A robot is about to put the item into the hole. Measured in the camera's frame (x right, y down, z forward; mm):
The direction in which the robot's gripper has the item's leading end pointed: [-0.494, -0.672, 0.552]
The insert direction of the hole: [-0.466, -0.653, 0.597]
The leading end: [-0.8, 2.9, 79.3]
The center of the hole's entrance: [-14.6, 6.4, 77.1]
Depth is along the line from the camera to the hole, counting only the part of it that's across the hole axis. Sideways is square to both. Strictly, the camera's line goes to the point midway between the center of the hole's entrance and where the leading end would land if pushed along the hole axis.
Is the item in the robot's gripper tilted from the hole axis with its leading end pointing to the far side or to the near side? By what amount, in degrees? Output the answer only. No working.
3° to the near side

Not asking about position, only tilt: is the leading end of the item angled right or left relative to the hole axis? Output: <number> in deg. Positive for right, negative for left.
-1

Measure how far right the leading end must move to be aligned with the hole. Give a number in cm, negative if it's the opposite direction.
-1.38
